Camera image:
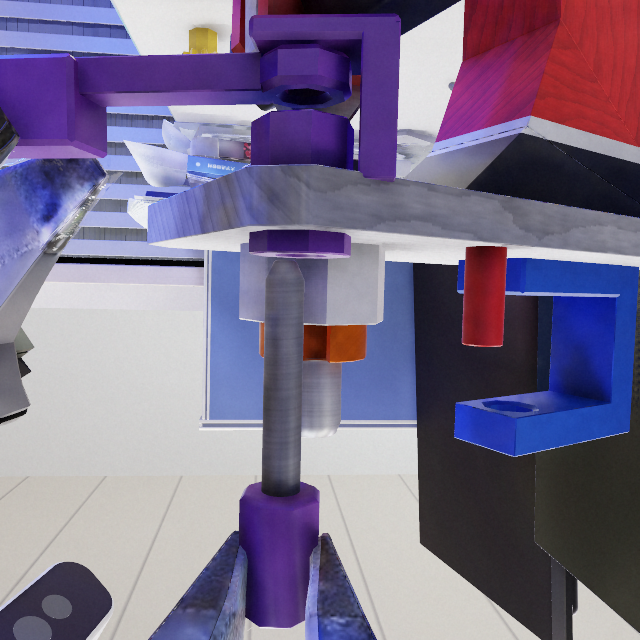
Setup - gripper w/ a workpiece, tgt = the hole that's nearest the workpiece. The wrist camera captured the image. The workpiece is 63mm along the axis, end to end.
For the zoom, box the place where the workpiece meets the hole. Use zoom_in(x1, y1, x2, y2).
zoom_in(200, 220, 400, 420)
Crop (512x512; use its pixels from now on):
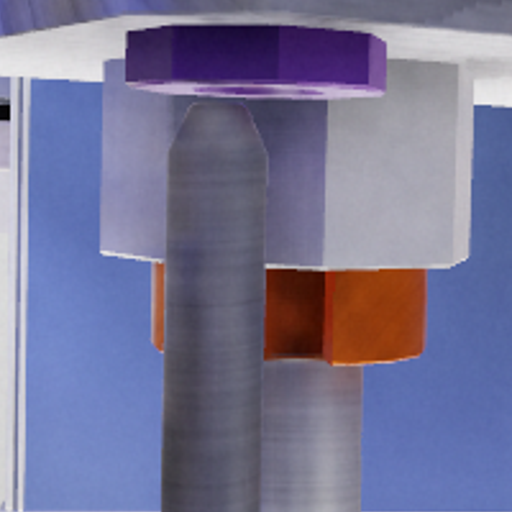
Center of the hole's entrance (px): (257, 91)
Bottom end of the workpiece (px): (218, 102)
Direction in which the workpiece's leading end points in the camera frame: [0.02, -1.00, -0.04]
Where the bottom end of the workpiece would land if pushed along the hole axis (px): (219, 84)
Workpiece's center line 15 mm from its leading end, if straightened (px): (214, 318)
